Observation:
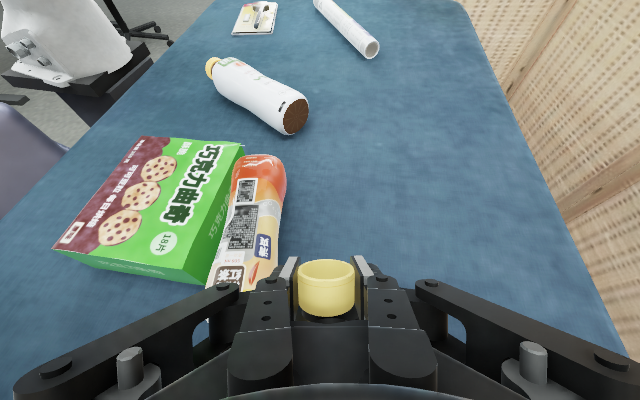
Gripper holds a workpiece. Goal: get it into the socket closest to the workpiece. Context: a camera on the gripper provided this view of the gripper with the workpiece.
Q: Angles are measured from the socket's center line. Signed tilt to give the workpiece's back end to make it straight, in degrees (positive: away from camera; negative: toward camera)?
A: +6.3°

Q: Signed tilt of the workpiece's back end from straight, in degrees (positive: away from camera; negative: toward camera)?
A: -6.3°

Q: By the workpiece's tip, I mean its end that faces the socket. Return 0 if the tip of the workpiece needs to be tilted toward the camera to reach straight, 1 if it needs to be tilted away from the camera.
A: 0

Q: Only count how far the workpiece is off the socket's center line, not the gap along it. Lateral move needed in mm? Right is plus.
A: 2.3 mm

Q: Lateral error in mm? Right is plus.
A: -2.3 mm

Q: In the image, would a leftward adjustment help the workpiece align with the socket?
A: No
